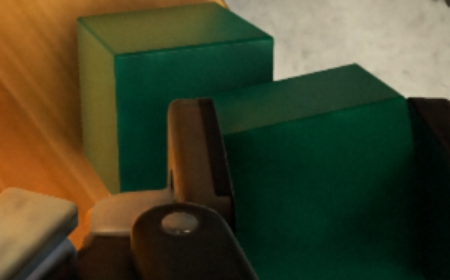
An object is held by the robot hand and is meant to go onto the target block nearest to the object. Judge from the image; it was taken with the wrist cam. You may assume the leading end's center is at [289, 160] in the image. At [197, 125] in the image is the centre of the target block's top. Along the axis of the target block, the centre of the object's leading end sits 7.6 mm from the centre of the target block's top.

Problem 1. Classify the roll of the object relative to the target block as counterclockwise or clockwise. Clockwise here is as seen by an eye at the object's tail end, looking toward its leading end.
Counterclockwise
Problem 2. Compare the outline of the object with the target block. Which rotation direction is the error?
Counterclockwise
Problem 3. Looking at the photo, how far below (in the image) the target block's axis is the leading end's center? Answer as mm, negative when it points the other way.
5
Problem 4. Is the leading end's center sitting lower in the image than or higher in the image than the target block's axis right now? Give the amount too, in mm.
5 mm lower
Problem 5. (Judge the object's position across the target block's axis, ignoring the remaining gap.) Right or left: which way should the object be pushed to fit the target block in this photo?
It should be pushed to the left.
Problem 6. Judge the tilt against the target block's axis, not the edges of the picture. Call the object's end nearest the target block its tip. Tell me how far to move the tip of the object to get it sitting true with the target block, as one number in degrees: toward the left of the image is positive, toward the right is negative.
14.5°
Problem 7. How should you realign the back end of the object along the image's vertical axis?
Tilt it down
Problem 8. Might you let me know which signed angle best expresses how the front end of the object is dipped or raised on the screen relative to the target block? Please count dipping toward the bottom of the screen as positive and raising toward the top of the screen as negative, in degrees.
+6.6°
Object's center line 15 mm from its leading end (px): [306, 184]
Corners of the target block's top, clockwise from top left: [113, 54], [275, 35], [274, 191], [120, 214]
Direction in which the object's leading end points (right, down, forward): [0.02, -0.19, 0.98]
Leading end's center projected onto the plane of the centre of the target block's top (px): [272, 145]
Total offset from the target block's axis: 15 mm
